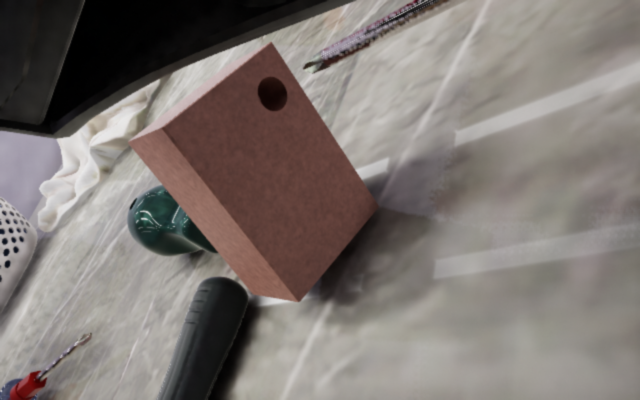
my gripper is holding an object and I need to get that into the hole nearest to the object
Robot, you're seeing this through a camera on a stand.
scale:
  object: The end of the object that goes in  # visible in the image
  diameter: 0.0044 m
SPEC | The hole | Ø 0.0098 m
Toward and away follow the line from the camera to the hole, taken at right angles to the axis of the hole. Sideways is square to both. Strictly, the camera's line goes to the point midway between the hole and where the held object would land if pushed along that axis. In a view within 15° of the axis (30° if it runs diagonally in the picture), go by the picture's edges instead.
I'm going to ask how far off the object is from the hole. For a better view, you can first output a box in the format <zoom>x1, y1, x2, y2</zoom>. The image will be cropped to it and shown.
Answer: <zoom>210, 0, 400, 190</zoom>
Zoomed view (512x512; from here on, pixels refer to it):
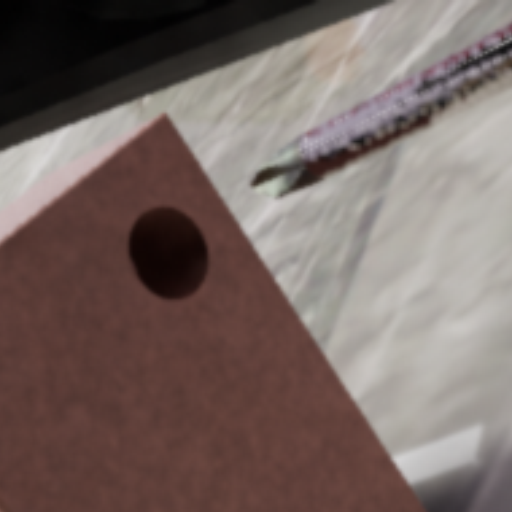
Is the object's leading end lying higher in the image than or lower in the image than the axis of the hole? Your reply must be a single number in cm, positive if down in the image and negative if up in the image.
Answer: -0.29
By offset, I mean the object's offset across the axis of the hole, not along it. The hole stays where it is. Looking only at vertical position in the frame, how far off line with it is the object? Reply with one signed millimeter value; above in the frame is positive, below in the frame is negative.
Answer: +2.9 mm
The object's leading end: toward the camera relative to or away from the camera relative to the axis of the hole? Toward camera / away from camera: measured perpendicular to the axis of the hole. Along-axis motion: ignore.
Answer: Toward
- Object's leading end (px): [255, 186]
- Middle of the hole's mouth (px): [169, 253]
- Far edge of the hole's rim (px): [204, 238]
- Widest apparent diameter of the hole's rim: 96 px
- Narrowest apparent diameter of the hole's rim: 76 px
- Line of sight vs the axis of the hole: 35°
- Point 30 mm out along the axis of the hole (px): [350, 183]
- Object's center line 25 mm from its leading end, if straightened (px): [437, 109]
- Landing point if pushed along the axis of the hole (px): [149, 230]
